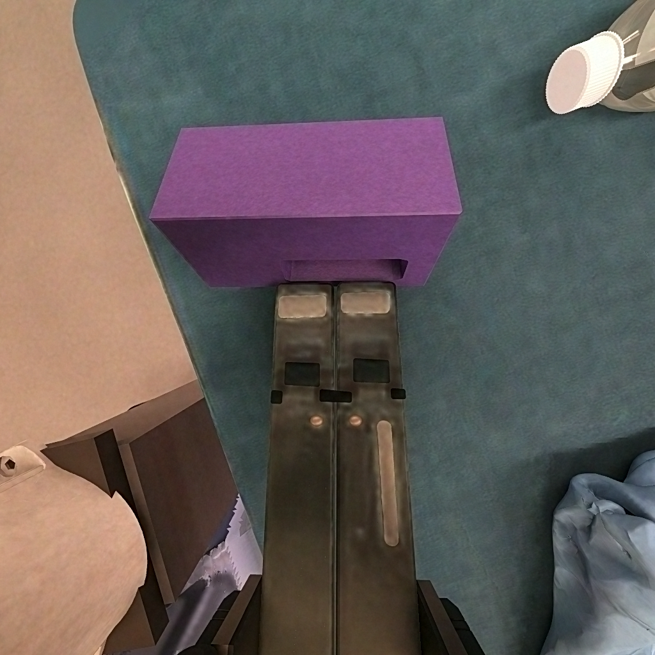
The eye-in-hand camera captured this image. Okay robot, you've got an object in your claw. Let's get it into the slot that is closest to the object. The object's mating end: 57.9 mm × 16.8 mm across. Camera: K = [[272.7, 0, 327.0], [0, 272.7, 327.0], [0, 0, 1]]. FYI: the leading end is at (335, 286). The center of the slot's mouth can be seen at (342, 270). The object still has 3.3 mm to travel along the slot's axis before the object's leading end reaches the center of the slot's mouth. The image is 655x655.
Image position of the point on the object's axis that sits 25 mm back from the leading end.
(335, 335)

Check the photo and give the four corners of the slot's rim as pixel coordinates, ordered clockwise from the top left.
(278, 260), (409, 258), (401, 280), (285, 281)

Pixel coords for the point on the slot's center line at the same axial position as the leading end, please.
(342, 276)

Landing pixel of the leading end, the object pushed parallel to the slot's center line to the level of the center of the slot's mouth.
(335, 281)

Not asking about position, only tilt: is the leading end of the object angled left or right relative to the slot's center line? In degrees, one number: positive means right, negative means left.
-1

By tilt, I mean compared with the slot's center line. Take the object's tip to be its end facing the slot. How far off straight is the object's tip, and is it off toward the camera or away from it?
8°, toward the camera

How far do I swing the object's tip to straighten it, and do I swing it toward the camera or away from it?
8°, away from the camera

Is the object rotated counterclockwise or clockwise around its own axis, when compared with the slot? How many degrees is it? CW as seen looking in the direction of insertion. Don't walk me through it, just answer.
0 deg

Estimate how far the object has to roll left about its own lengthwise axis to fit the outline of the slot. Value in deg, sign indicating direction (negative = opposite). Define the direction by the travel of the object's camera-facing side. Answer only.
0

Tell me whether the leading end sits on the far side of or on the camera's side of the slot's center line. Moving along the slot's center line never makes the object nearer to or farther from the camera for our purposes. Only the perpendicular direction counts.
far side
